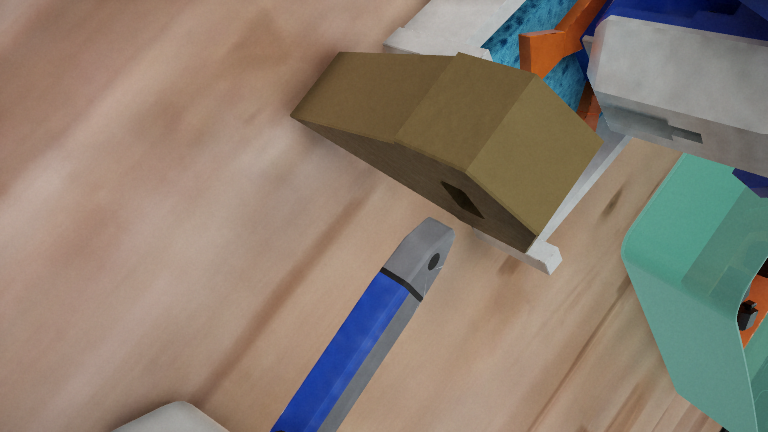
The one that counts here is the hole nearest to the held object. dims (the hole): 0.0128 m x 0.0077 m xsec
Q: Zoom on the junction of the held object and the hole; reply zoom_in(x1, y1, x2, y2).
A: zoom_in(240, 90, 580, 430)
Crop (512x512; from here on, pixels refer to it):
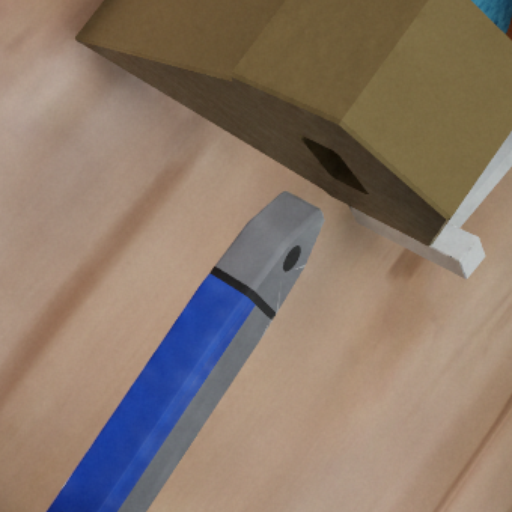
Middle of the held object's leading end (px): [305, 201]
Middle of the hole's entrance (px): [334, 165]
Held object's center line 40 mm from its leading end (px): [140, 448]
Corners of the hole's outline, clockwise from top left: [296, 132], [336, 152], [371, 196], [331, 177]
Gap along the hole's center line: 7.1 mm
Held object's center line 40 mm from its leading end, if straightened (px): [132, 441]
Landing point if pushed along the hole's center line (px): [334, 161]
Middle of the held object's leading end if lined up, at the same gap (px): [305, 205]
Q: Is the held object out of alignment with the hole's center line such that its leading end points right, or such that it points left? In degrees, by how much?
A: Left, 2°
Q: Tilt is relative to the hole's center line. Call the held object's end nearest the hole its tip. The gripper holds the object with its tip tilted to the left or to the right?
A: The tip is tilted to the left.
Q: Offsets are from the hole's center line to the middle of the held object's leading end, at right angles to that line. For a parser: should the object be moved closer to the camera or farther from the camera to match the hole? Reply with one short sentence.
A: It should be moved farther from the camera.
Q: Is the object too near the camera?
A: Yes
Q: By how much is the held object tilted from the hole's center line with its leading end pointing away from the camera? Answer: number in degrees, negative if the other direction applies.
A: 1
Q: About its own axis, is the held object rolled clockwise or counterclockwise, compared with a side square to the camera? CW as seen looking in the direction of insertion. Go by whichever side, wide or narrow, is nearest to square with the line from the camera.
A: Counterclockwise
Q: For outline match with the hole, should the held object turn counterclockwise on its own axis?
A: Yes
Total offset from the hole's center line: 2.4 mm
